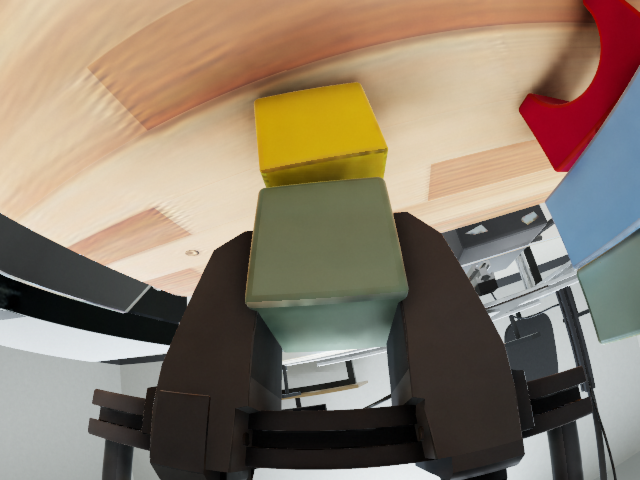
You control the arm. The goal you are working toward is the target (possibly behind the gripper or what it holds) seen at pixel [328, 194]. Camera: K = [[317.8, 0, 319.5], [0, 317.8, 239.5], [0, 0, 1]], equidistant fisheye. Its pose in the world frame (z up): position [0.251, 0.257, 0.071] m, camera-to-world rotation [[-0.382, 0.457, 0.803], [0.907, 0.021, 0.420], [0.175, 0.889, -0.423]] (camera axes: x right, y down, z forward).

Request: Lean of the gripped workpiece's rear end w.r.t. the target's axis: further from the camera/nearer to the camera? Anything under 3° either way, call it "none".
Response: Nearer

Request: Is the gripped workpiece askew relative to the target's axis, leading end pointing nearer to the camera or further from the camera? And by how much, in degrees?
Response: Further, 13°

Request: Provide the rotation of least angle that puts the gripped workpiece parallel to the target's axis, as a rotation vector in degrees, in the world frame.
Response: [-13, 7, 0]

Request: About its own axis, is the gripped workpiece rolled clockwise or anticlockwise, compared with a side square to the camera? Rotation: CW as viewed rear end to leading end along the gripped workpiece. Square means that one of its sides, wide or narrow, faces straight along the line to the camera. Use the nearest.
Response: Anticlockwise

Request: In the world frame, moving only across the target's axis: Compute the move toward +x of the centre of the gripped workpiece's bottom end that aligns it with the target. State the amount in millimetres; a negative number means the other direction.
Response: -3.1

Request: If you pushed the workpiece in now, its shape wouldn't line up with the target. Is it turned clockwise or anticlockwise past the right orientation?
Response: It's turned anticlockwise past it.

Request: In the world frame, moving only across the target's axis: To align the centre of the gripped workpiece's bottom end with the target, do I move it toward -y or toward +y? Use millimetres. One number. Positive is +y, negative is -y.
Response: 0.4

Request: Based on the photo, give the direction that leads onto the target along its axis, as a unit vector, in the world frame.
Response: [0.00, 0.00, -1.00]

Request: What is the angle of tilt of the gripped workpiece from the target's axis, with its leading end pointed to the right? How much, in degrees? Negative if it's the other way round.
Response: 7

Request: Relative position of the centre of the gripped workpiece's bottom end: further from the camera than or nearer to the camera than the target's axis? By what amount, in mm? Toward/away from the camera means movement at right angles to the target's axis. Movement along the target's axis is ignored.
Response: Further, 2.5 mm

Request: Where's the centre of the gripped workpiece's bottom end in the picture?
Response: (327, 221)

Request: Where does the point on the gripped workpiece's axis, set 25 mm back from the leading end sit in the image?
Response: (330, 312)

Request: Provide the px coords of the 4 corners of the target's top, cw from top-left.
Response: (258, 171), (391, 148), (379, 212), (281, 230)

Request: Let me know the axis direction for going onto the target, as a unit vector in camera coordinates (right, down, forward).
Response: [-0.17, -0.89, 0.42]

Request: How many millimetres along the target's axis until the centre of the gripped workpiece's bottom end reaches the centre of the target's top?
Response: 6.3 mm

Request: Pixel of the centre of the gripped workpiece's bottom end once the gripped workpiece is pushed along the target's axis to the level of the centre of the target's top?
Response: (322, 201)

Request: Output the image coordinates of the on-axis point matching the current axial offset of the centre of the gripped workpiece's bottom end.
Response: (333, 215)

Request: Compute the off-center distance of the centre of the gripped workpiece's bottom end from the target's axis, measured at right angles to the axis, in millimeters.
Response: 3.1 mm
